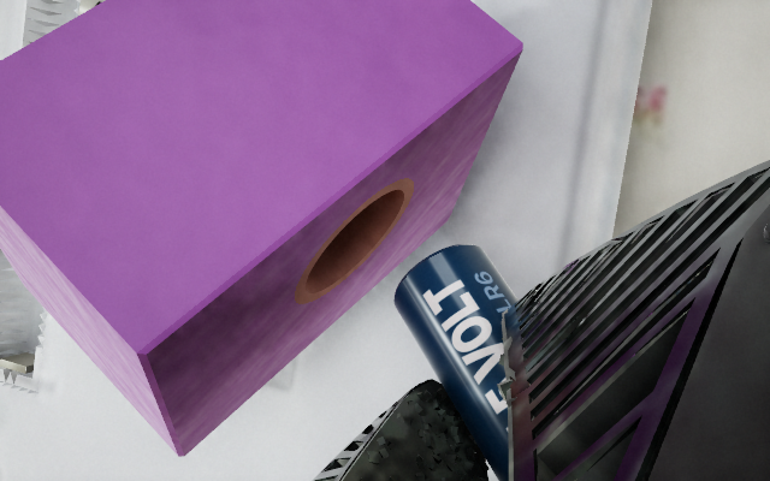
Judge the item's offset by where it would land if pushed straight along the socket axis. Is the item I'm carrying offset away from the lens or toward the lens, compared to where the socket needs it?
It's offset away from the lens.
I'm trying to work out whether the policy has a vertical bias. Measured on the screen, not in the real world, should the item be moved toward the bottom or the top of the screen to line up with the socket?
Bottom
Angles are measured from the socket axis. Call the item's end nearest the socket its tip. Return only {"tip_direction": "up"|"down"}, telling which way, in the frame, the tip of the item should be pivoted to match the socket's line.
{"tip_direction": "down"}
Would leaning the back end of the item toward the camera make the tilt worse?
Yes
